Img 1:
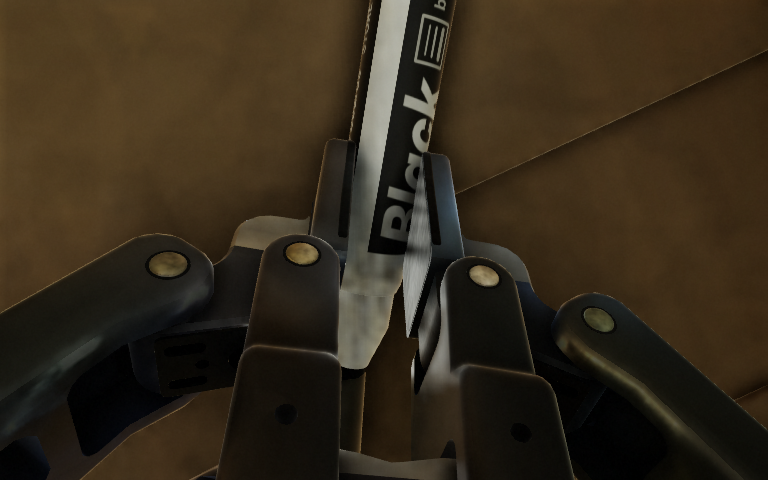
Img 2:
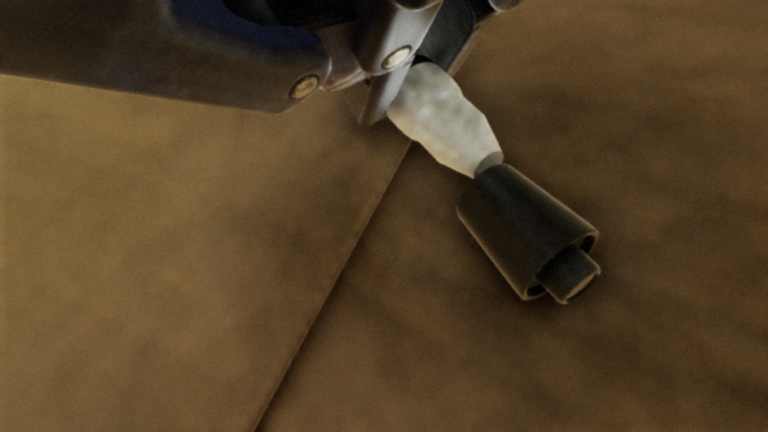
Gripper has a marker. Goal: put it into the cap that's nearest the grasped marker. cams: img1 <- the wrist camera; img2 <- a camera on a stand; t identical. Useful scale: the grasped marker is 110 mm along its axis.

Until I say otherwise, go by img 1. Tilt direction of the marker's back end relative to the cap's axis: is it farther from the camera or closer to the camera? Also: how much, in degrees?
1 degree closer
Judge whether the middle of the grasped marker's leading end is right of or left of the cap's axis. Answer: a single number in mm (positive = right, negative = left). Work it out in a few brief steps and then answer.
Leading end at (351, 361), cap at (334, 367)
Gap along the axis ≈ 3.2 mm
Pushed straight in, it lands at (349, 374)
Its miss has a component of 15.5 px right
Scale that way ≈ 4.16 px/mm
Offset = 15.5 / 4.16 = 3.7 mm
Answer: 3.7
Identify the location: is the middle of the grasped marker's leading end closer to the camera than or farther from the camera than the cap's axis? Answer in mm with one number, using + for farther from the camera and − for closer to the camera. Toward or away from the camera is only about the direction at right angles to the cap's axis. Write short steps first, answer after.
Img 1: leading end at (351, 361), cap at (334, 367)
Img 2: leading end at (488, 166), cap at (484, 192)
Let g be the gap along the axis, d the offset away from img 1's camera, and s the offset to the right in img 1
s ≈ 3.7 mm
In img 1 it looks 1.9 mm out along the axis: 0.92 g + 0.38 d - 0.01 s = 1.9
In img 2 it looks 3.4 mm out along the axis: 0.9 g - 0.41 d - 0.17 s = 3.4
Solving: g = 3.2 mm, d = -2.7 mm
Answer: -2.7
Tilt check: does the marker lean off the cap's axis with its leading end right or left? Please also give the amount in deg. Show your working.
Leading end at (351, 361)
50 mm back along its center line: (387, 151)
If it were straight, that would be at (383, 151)
The difference has a component of 3.6 px right
At about 4.49 px/mm, that's 3.6 / 4.49 = 0.8 mm
Its back end leans asin(0.8 / 50) = 1° that way, so its leading end points left
Answer: 1 degree left
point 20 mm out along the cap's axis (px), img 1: (346, 288)
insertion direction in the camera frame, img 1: [-0.15, 0.98, 0.16]
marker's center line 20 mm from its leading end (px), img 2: (435, 113)
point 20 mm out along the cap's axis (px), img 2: (430, 138)
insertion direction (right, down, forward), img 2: [0.53, 0.66, -0.53]
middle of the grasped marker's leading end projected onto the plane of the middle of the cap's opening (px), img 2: (498, 175)
